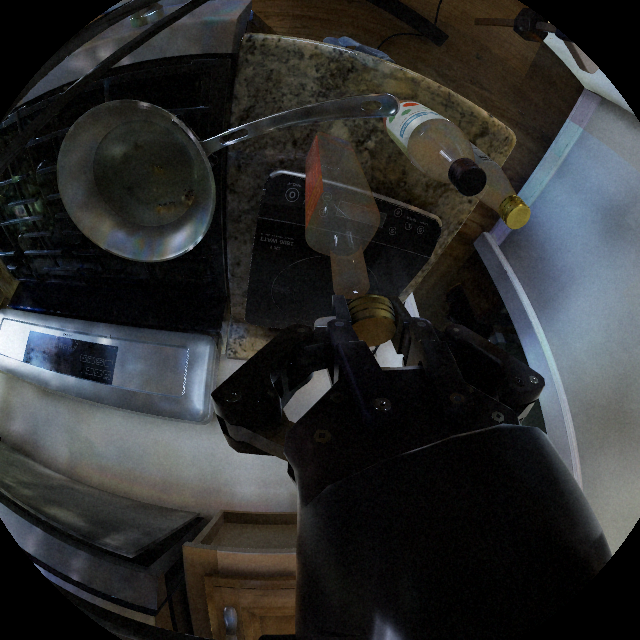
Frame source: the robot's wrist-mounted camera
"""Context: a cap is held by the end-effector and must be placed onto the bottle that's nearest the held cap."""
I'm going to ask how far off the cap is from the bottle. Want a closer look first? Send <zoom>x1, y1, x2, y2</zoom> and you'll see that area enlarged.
<zoom>300, 230, 420, 350</zoom>
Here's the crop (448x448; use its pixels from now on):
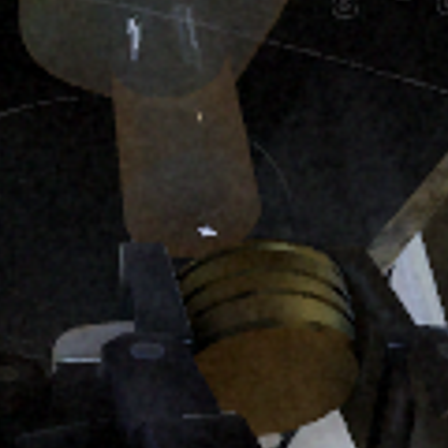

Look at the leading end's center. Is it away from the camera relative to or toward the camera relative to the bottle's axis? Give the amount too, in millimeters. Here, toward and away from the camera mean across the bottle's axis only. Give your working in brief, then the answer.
Leading end at (253, 303), bottle at (192, 215)
Gap along the axis ≈ 22.6 mm
Pushed straight on, it lands at (235, 199)
Its miss has a component of 9.6 px toward the camera
Scale that way ≈ 3.52 px/mm
Offset = 9.6 / 3.52 = 2.7 mm
Final answer: 2.7 mm toward

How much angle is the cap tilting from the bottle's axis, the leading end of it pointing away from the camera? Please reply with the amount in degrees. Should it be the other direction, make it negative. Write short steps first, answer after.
If it were straight, the cap would be seen about 57° from end-on
It's seen about 51° from end-on
Its tail end leans 57 - 51 = 6° toward the camera, so its leading end points away from the camera
Final answer: 6
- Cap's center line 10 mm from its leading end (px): (261, 352)
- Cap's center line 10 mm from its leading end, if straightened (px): (262, 355)
